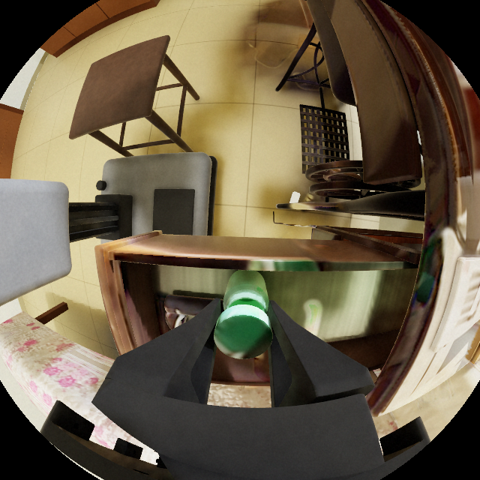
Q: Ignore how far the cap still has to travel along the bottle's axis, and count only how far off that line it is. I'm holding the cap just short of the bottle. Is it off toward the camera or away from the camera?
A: It's off away from the camera.
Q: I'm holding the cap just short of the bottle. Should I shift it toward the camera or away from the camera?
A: I should shift it toward the camera.
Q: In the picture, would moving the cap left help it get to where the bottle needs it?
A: No
